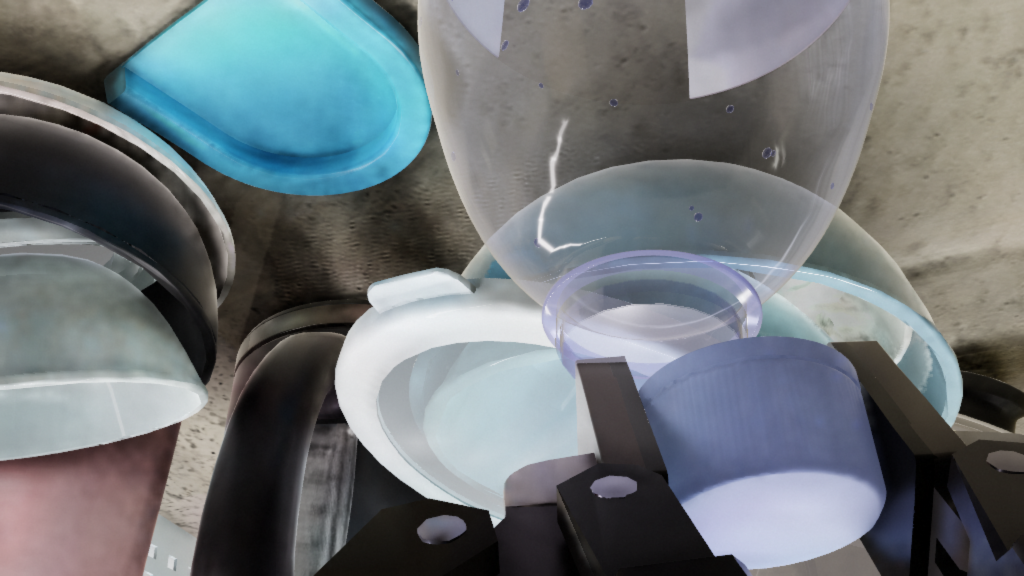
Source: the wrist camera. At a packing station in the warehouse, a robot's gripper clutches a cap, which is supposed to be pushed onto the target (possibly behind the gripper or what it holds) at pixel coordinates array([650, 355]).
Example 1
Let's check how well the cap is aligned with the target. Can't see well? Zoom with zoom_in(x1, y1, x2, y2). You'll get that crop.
zoom_in(494, 46, 1024, 576)
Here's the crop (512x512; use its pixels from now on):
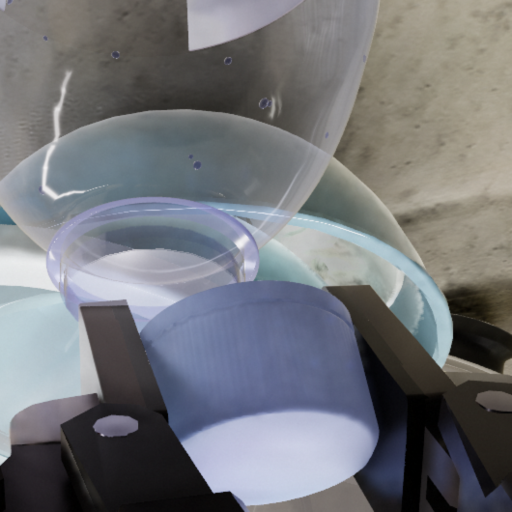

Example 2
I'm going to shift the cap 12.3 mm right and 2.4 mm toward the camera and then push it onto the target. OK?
No. That move goes the wrong way. Swing the cap's back end 7° left, pivoting on its leading end. Shift the cap 12.3 mm left and 2.4 mm toward the camera. Then push it straight on.
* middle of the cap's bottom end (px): (241, 340)
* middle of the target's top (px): (151, 299)
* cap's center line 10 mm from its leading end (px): (254, 404)
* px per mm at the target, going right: 7.1
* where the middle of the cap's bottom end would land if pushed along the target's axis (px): (238, 305)
